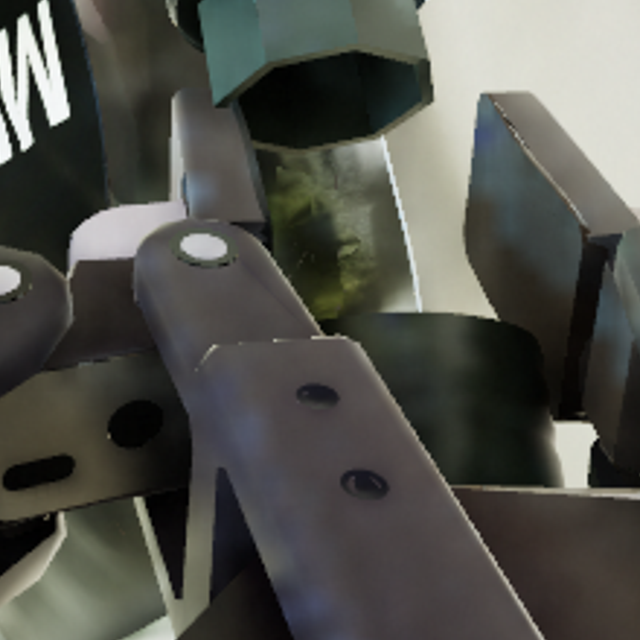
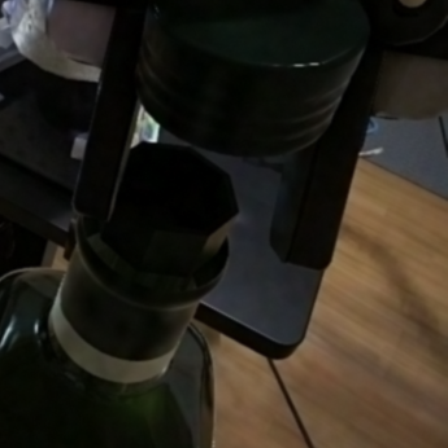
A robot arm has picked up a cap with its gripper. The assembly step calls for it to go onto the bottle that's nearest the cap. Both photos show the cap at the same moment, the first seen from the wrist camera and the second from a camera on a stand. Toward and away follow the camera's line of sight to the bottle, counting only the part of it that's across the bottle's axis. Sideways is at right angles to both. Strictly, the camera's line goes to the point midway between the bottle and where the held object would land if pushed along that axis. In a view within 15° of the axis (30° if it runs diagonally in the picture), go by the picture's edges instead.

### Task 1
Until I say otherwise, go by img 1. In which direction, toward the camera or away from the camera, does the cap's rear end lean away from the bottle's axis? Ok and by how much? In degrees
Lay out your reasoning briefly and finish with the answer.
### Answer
If it were straight, the cap would be seen about 73° from end-on
It's seen about 74° from end-on
Its rear end leans 74 - 73 = 1° away from the camera, so its leading end points toward the camera
=> Away, 1°
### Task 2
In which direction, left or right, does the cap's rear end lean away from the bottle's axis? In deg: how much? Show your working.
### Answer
Leading end at (387, 358)
10 mm back along its center line: (397, 456)
If it were straight, that would be at (408, 455)
The difference has a component of 10.4 px left
At about 10.05 px/mm, that's 10.4 / 10.05 = 1.0 mm
Its rear end leans asin(1.0 / 10) = 6° that way, so its leading end points right
=> Left, 6°
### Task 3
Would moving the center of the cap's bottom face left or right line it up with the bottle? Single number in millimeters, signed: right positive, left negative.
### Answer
-0.6
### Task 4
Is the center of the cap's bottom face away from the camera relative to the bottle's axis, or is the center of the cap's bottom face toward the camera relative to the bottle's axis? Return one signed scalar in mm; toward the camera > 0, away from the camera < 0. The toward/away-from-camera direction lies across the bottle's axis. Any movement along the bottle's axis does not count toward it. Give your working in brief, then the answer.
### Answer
Img 1: leading end at (387, 358), bottle at (326, 102)
Img 2: leading end at (229, 91), bottle at (174, 185)
Let g be the gap along the axis, d the offset away from img 1's camera, and s the offset to the right in img 1
s ≈ 0.6 mm
In img 1 it looks 27.2 mm out along the axis: 0.89 g + 0.46 d = 27.2
In img 2 it looks 18.1 mm out along the axis: 0.73 g - 0.64 d + 0.26 s = 18.1
Solving: g = 28.3 mm, d = 4.3 mm
=> -4.3
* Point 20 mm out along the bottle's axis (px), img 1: (362, 269)
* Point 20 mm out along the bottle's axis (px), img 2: (206, 111)
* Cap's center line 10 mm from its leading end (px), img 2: (245, 43)
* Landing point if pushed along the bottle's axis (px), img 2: (179, 201)
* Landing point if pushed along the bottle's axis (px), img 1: (334, 118)
